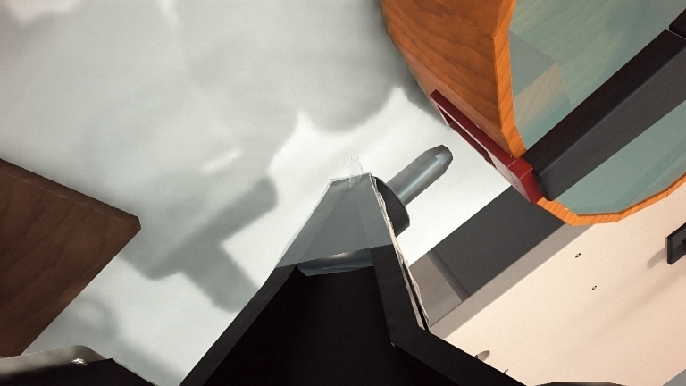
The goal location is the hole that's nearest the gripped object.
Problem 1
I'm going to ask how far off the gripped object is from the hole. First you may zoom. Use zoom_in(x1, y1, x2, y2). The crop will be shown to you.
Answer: zoom_in(360, 30, 550, 220)
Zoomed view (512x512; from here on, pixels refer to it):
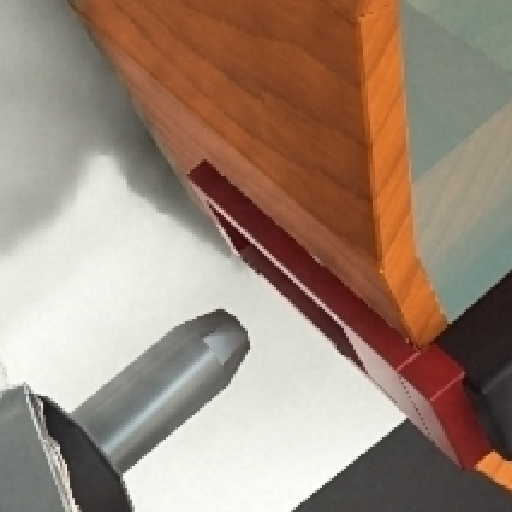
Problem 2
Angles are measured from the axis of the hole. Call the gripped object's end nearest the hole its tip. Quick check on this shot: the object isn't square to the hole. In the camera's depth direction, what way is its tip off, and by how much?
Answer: Away from the camera, 18°
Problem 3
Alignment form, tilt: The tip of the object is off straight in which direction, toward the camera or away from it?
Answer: The tip is off straight by 18° away from the camera.
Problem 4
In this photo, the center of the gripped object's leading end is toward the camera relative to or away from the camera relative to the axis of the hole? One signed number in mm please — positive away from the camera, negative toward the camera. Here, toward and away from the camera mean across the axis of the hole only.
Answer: -13.4
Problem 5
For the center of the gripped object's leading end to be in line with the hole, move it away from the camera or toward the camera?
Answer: away
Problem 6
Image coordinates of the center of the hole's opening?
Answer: [286, 285]
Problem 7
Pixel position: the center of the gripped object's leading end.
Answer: [233, 327]
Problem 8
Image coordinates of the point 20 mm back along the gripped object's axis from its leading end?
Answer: [90, 447]
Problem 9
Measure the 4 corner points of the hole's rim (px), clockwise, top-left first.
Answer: [210, 203], [339, 324], [366, 372], [240, 251]
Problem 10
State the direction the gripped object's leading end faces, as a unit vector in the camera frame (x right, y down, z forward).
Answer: [0.76, -0.62, 0.19]
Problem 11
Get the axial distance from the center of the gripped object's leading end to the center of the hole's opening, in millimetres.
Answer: 8.5 mm
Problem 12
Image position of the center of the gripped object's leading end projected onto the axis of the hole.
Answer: [227, 335]
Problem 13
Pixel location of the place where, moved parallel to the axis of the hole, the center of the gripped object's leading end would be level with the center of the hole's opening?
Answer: [297, 273]
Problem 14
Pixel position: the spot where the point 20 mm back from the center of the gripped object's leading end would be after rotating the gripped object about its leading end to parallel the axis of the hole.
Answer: [86, 452]
